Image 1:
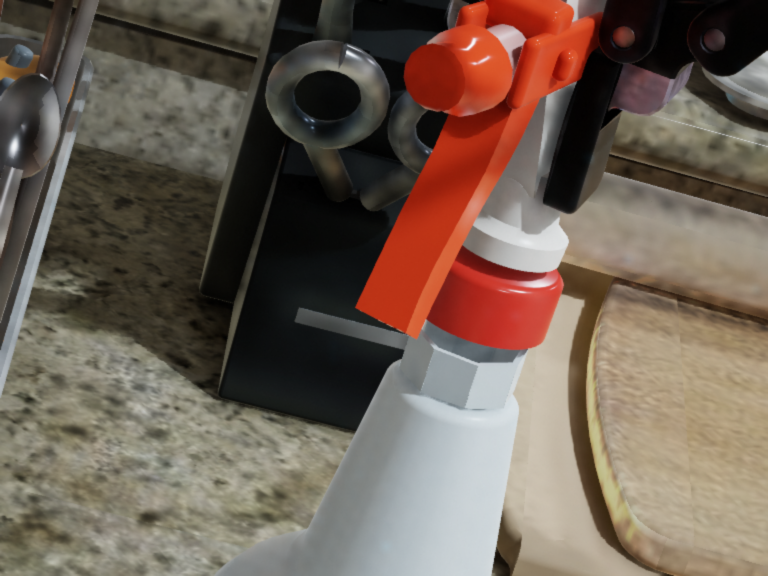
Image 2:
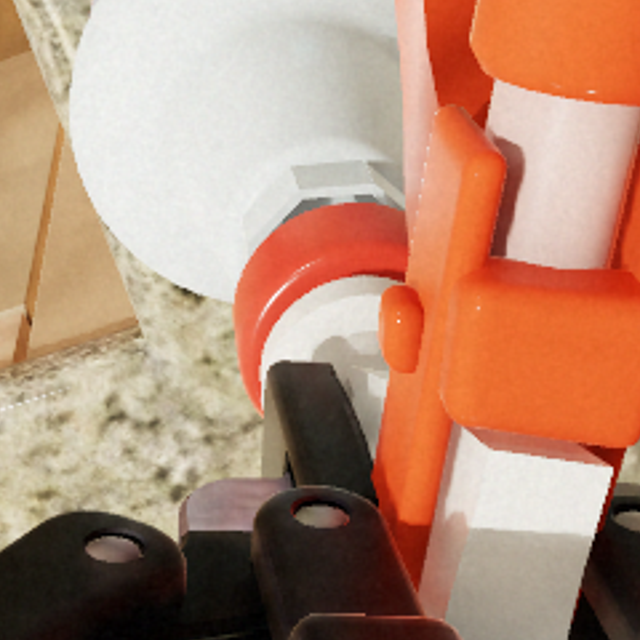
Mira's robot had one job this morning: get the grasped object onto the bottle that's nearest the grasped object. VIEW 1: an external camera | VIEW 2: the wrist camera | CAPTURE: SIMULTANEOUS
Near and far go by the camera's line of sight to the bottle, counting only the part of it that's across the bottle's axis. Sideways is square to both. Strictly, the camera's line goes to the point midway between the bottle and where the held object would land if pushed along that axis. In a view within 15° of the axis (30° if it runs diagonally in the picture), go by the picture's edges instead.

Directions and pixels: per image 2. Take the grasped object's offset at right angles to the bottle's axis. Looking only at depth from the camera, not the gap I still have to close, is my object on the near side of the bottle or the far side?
It's on the far side.
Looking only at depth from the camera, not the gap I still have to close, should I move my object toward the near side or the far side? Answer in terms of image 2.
Toward the near side.
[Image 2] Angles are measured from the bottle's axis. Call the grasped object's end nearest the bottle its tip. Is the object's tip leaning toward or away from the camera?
It's leaning toward the camera.
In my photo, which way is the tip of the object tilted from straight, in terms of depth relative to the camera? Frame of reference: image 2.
Toward the camera
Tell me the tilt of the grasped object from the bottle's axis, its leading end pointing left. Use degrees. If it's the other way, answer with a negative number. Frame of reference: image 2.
-1
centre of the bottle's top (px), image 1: (470, 336)
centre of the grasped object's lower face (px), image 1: (477, 313)
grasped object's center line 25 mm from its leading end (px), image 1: (510, 216)
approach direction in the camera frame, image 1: [-0.27, 0.87, 0.42]
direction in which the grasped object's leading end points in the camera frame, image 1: [-0.29, 0.88, 0.38]
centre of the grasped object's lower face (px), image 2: (349, 310)
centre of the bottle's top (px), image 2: (339, 271)
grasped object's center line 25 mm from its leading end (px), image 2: (375, 395)
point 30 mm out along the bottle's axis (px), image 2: (371, 360)
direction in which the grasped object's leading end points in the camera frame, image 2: [0.05, -0.41, 0.91]
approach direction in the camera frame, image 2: [0.04, -0.37, 0.93]
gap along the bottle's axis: 3.8 mm
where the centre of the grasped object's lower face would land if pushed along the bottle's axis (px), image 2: (345, 299)
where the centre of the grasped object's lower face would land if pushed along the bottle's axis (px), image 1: (472, 328)
